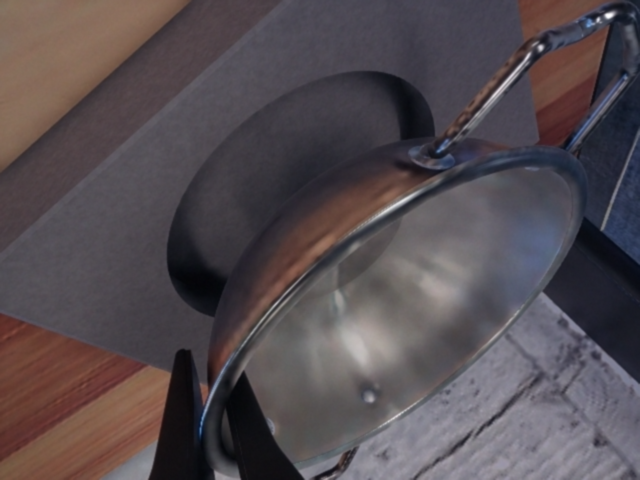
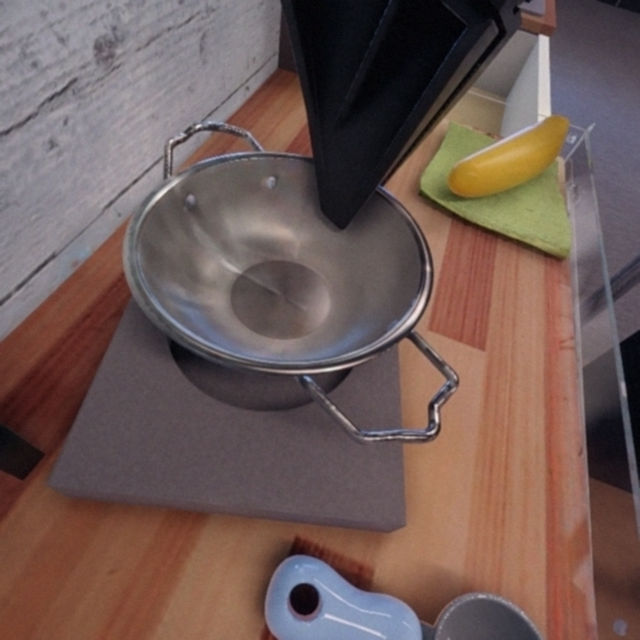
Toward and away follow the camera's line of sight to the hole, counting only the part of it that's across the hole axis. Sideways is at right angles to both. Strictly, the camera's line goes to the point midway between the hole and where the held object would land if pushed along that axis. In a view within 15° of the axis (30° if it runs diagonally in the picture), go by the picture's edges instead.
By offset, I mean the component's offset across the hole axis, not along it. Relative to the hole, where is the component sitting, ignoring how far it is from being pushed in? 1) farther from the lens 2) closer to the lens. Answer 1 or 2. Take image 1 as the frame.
2

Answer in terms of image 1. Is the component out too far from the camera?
No

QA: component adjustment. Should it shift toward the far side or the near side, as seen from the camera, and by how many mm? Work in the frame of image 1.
Far side, 3.9 mm
